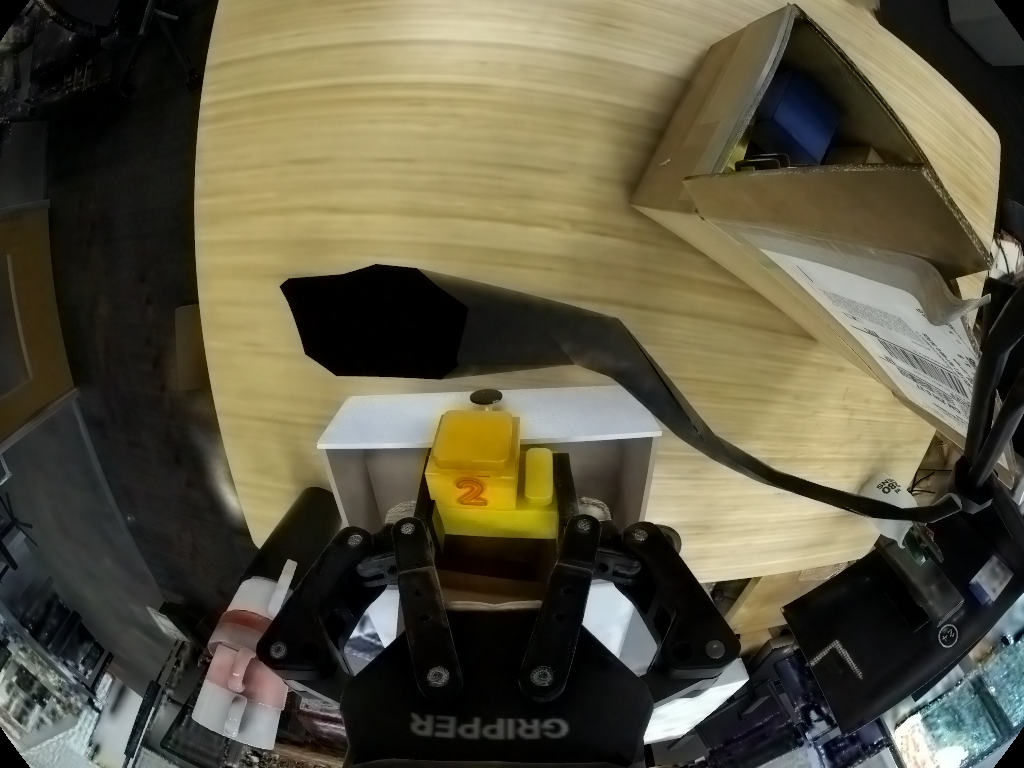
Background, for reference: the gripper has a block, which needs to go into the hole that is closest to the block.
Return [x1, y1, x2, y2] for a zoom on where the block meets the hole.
[360, 370, 600, 610]
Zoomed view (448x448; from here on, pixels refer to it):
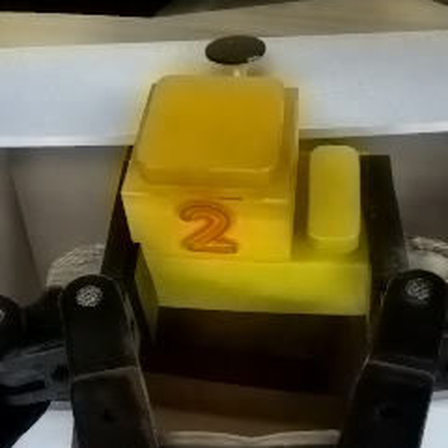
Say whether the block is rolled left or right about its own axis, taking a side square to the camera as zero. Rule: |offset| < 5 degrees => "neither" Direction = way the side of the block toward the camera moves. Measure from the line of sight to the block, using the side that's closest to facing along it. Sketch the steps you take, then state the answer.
Across its leading end, its midline runs from x=159, y=250 to x=365, y=258
Square to the camera, that would run from x=158, y=260 to x=364, y=248
So it's rolled about 7° left
Answer: Left
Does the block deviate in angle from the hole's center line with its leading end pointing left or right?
Right
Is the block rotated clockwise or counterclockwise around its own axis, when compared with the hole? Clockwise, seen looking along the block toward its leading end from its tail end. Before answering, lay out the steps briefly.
Across its leading end, its midline runs from x=159, y=250 to x=365, y=258
Matched to the hole, that would run from x=158, y=256 to x=364, y=251
So it's rolled about 4° clockwise
Answer: Clockwise
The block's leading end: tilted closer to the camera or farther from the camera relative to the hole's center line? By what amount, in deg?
15 degrees farther
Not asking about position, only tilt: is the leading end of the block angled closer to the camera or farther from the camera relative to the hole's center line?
Farther
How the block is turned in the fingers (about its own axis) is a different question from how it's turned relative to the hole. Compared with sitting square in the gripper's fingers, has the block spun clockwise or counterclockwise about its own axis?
Clockwise
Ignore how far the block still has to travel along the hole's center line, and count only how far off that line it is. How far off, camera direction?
9.8 mm too far from the camera.
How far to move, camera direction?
9.8 mm toward the camera.
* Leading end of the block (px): x=261, y=255
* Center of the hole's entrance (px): x=250, y=331
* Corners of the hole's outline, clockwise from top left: x=149, y=265, x=346, y=294, x=362, y=398, x=136, y=370
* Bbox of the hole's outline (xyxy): [136, 265, 362, 398]
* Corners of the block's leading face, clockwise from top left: x=170, y=199, x=364, y=206, x=366, y=315, x=148, y=306
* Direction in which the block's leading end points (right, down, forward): [0.02, 0.80, 0.59]
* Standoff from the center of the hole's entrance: 15.0 mm
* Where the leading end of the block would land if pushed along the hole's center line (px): x=248, y=300
